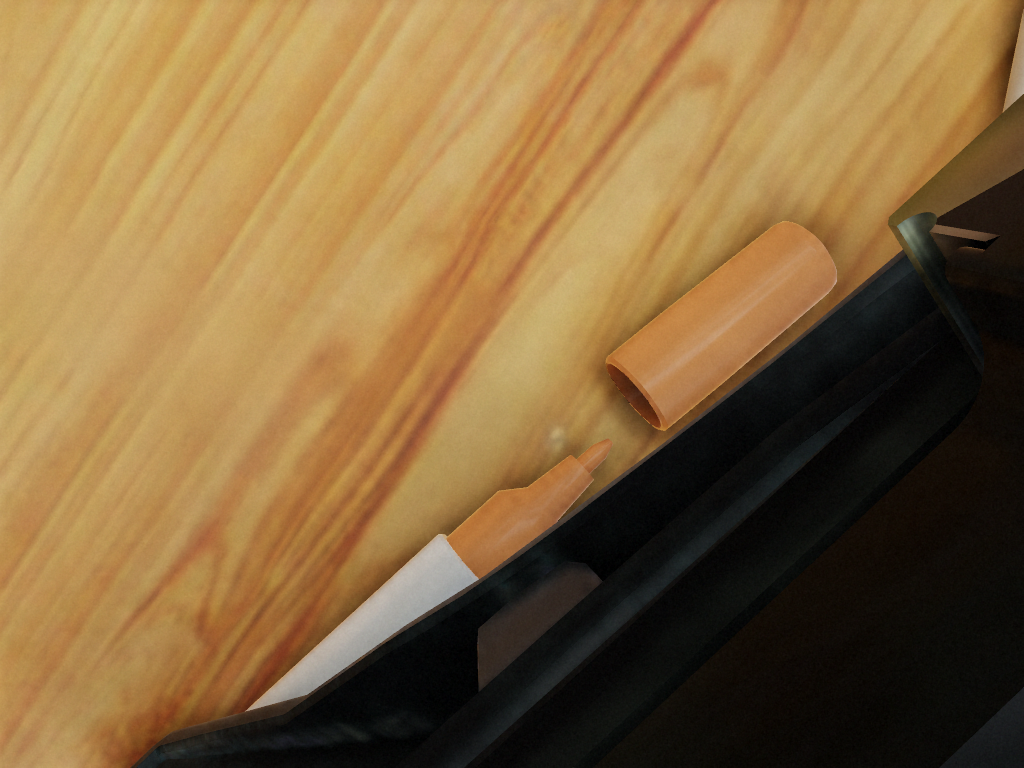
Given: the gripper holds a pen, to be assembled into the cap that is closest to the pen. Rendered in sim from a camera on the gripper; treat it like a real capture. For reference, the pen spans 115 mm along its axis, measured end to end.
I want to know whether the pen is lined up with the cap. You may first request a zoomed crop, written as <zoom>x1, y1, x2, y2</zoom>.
<zoom>410, 250, 760, 600</zoom>
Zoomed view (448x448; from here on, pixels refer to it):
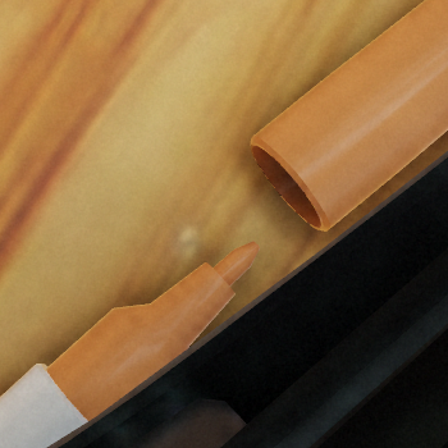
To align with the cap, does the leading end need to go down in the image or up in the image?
up
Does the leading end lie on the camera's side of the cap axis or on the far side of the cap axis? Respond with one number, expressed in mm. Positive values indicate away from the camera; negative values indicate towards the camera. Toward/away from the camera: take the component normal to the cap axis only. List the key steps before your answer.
Leading end at x=256, y=244, cap at x=286, y=186
Gap along the axis ≈ 6.5 mm
Pushed straight in, it lands at x=305, y=204
Its miss has a component of 3.5 px towards the camera
Scale that way ≈ 1.87 px/mm
Offset = 3.5 / 1.87 = 1.9 mm
So: -1.9
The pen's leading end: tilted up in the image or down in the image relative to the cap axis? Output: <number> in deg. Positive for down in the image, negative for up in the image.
-3
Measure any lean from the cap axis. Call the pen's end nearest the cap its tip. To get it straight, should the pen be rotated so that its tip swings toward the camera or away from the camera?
Away from the camera
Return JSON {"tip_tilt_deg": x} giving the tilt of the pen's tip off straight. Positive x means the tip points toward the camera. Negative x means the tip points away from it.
{"tip_tilt_deg": 3}
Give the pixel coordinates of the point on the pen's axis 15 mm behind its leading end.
x=147, y=345
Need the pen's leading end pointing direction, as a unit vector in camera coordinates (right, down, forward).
[0.74, -0.67, 0.07]
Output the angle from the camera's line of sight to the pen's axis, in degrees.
84
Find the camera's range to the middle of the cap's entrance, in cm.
13.9 cm
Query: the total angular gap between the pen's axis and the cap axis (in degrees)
4
